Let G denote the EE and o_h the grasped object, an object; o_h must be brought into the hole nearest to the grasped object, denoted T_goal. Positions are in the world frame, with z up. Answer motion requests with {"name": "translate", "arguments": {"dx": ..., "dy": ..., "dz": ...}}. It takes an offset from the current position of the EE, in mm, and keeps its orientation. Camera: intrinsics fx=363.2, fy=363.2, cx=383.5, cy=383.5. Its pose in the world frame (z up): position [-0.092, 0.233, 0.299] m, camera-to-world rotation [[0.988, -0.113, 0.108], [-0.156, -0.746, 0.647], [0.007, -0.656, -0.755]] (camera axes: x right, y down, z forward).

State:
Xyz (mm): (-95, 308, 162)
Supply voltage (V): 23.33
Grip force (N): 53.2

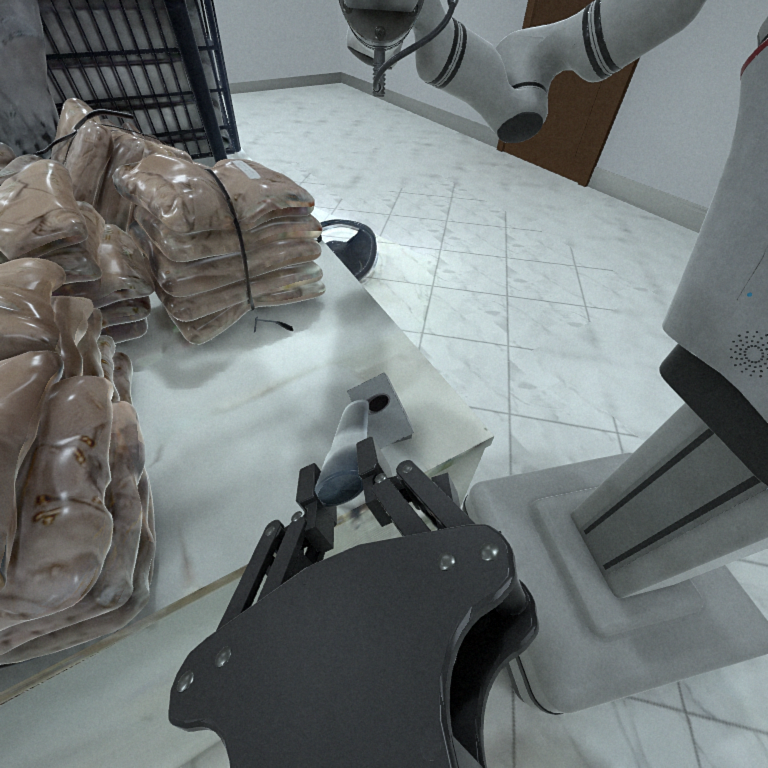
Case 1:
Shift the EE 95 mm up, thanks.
{"name": "translate", "arguments": {"dx": 0, "dy": 0, "dz": 95}}
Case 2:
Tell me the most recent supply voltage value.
23.33 V
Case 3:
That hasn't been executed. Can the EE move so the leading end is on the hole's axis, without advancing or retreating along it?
{"name": "translate", "arguments": {"dx": 13, "dy": -1, "dz": 3}}
